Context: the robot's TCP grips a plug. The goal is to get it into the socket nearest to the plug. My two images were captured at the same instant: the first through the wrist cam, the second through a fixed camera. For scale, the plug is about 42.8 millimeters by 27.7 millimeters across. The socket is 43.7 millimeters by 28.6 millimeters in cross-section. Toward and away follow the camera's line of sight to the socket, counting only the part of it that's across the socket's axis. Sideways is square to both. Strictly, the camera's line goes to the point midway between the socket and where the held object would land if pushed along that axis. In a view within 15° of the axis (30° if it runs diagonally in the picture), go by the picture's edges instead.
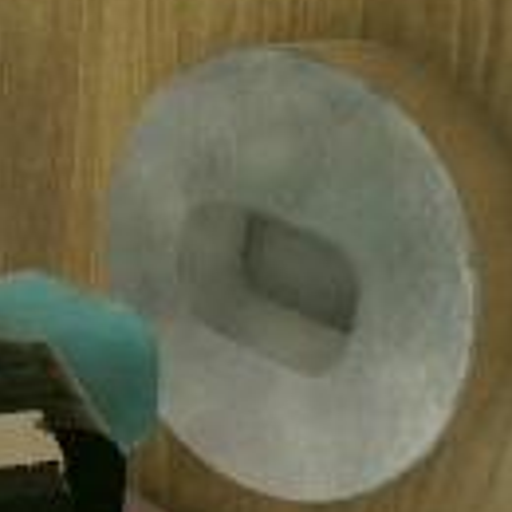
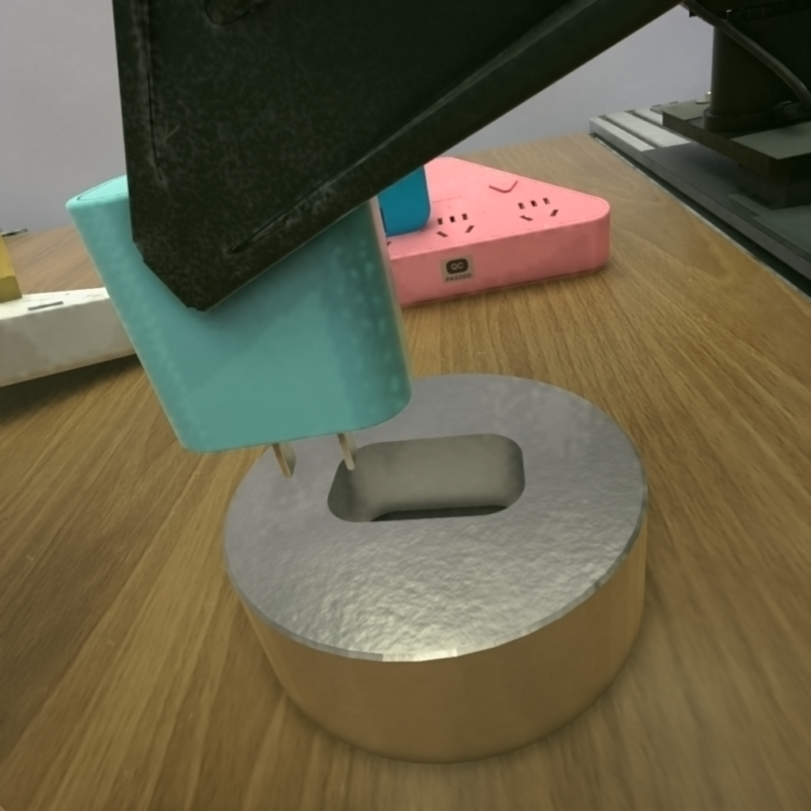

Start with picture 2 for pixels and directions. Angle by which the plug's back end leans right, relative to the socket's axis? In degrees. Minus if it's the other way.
-0.7
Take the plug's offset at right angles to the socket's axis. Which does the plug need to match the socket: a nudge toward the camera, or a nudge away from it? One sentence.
It needs a nudge away from the camera.
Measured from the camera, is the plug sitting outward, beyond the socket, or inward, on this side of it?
Inward
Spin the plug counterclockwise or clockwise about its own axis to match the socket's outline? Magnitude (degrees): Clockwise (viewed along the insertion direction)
clockwise, 5.6 degrees
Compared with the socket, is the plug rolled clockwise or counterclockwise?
counterclockwise
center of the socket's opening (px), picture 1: (260, 284)
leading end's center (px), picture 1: (139, 333)
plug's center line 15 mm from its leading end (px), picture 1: (84, 353)
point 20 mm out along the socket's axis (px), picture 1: (194, 311)
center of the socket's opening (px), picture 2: (425, 474)
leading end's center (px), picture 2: (322, 467)
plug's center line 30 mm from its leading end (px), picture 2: (276, 332)
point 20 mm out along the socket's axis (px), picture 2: (409, 400)
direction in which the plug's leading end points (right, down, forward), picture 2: [0.19, 0.83, 0.52]
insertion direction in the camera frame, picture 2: [0.18, 0.84, 0.51]
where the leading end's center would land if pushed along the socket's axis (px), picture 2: (340, 521)
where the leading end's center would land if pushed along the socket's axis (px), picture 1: (187, 315)
